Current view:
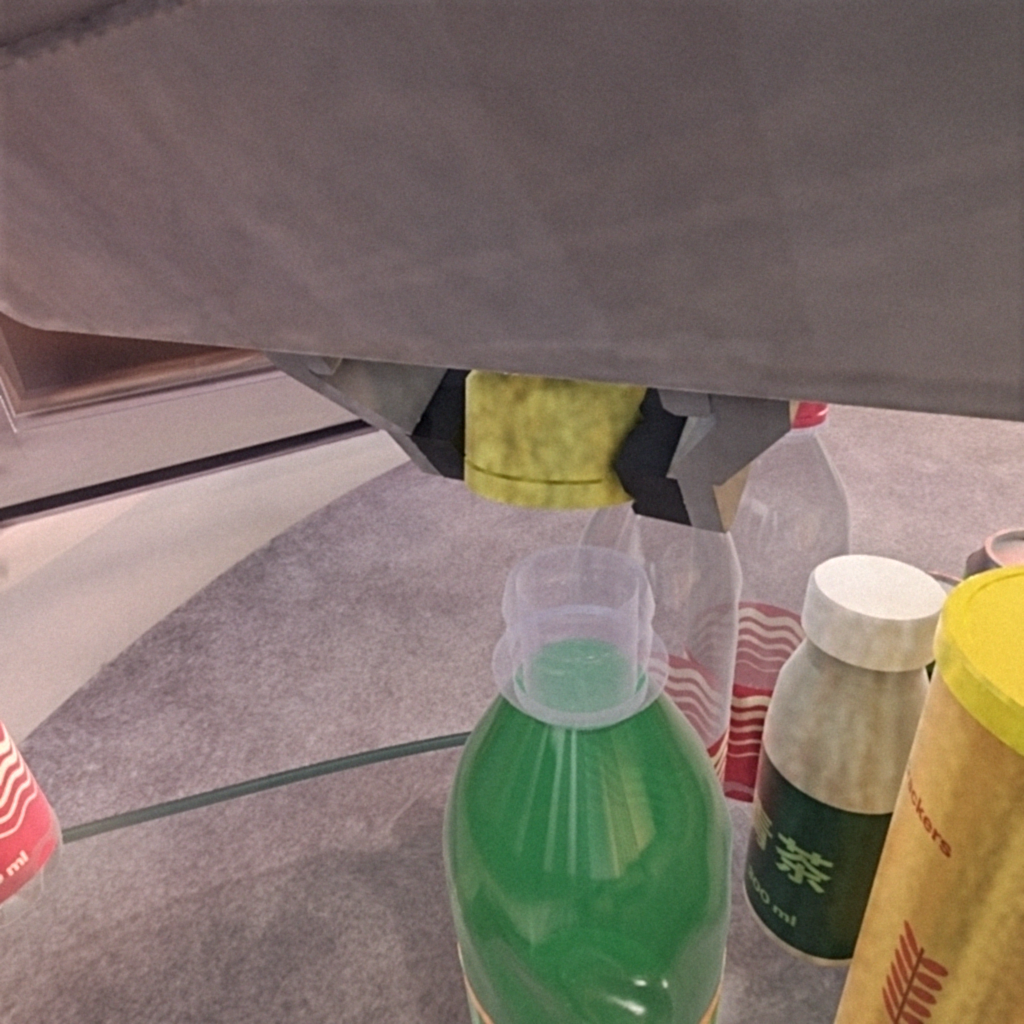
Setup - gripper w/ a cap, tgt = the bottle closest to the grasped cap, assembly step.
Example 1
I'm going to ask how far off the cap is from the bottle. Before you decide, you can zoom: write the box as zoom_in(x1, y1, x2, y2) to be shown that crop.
zoom_in(370, 320, 750, 700)
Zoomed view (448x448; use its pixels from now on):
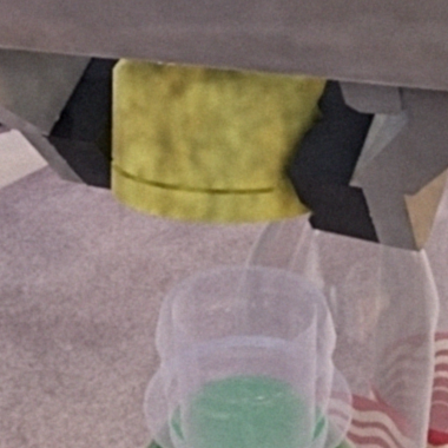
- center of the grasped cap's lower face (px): [217, 189]
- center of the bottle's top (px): [243, 306]
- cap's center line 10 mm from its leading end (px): [220, 121]
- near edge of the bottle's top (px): [246, 359]
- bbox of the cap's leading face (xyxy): [112, 163, 325, 223]
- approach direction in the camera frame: [0.07, 0.89, 0.46]
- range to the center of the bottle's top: 11.7 cm
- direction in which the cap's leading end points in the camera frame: [-0.02, 0.95, 0.32]
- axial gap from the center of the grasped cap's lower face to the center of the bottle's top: 17.2 mm
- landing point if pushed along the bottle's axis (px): [222, 289]
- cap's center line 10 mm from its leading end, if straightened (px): [214, 124]
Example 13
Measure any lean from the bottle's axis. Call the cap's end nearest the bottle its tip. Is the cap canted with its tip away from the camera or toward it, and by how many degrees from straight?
Tip toward the camera, 9°
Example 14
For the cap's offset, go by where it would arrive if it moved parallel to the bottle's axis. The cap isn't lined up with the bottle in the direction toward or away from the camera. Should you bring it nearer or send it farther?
Nearer
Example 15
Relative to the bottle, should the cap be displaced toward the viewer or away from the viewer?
Toward the viewer
